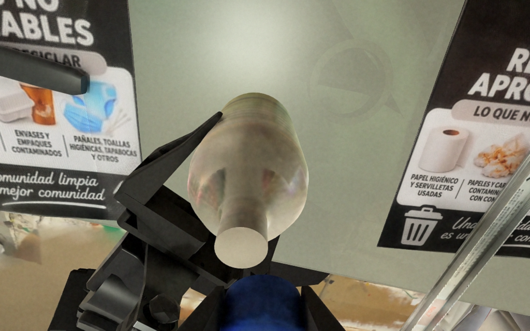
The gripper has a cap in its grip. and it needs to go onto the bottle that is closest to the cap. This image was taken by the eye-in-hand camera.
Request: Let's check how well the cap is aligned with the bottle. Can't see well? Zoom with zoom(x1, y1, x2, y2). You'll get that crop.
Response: zoom(190, 151, 370, 331)
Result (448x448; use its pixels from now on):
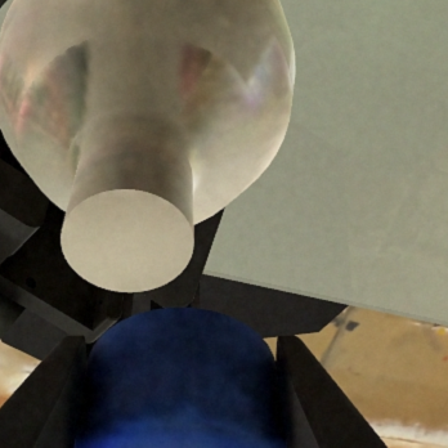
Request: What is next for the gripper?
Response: Move the cap 10 mm left and 2 mm towards the camera. Then push it straight on.
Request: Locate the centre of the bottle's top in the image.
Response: (127, 243)
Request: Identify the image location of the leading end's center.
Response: (181, 373)
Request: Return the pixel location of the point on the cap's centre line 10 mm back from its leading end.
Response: (180, 440)
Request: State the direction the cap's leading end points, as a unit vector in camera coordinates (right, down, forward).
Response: [0.00, -0.45, 0.89]
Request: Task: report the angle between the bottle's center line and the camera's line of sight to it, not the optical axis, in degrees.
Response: 43 degrees
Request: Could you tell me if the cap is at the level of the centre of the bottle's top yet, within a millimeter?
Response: no
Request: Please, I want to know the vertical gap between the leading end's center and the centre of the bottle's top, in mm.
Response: 25 mm
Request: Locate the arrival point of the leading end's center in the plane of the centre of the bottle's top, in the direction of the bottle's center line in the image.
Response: (182, 255)
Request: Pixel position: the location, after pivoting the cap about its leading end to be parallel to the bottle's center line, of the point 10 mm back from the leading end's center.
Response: (180, 438)
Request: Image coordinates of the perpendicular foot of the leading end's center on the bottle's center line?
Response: (113, 360)
